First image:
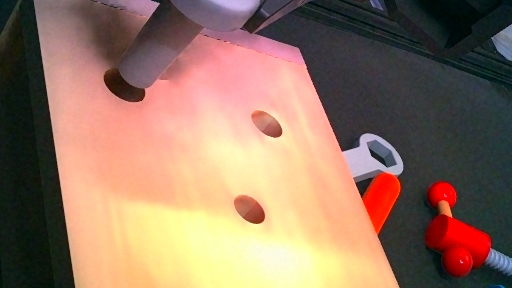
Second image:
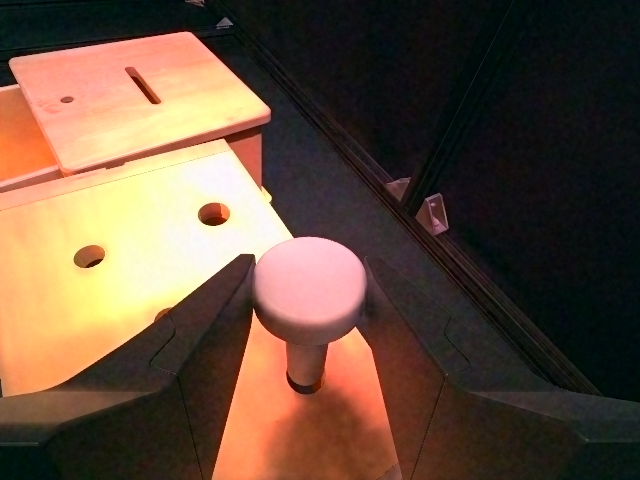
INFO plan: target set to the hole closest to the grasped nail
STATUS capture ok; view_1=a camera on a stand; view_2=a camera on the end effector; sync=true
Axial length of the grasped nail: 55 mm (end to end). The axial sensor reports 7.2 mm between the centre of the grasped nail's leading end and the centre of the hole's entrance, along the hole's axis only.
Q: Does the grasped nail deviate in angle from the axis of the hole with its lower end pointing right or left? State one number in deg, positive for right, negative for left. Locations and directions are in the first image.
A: -4
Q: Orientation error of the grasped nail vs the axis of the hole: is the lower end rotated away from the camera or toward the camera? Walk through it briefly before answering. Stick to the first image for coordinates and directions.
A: Lower end at (136, 71)
30 mm back along its center line: (179, 18)
If it were straight, that would be at (178, 7)
The difference has a component of 7.4 px toward the camera
At about 1.54 px/mm, that's 7.4 / 1.54 = 4.8 mm
Its back end leans asin(4.8 / 30) = 9° that way, so its lower end points away from the camera
=> Away
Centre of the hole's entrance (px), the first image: (124, 85)
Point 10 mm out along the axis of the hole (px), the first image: (137, 64)
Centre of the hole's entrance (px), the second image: (305, 373)
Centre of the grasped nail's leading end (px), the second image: (305, 368)
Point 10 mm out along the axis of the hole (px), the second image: (308, 365)
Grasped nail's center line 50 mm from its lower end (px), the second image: (309, 285)
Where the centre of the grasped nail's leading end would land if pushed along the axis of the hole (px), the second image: (303, 373)
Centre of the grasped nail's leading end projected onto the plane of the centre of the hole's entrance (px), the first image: (126, 86)
